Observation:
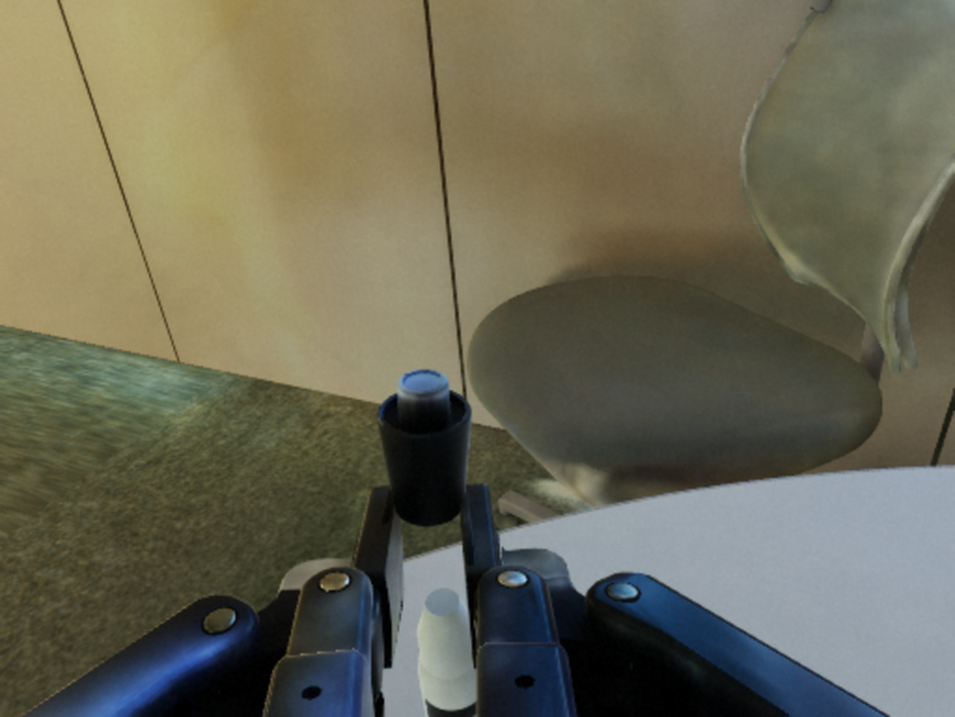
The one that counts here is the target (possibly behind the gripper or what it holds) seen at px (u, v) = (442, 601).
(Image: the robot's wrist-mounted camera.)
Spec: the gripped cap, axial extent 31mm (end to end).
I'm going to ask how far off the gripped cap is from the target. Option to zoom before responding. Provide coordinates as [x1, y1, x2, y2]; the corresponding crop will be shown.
[240, 390, 550, 700]
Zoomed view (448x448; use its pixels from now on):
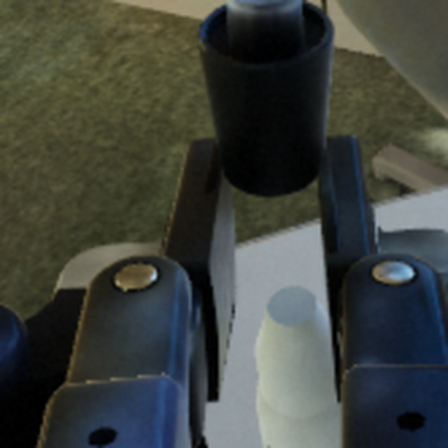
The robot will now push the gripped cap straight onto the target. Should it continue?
No. Swing the gripped cap's back end 4° left and 2° closer to the camera, pivoting on its leading end. Then push it straight on.
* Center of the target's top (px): [291, 305]
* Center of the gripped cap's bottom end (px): [272, 163]
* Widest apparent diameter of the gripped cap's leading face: 104 px
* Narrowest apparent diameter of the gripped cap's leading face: 66 px
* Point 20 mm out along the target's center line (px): [278, 215]
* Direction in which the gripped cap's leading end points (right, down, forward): [0.01, 0.88, 0.47]
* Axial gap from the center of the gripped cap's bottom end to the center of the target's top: 28.7 mm
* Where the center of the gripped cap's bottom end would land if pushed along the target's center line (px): [292, 296]
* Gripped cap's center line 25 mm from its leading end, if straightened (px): [252, 25]
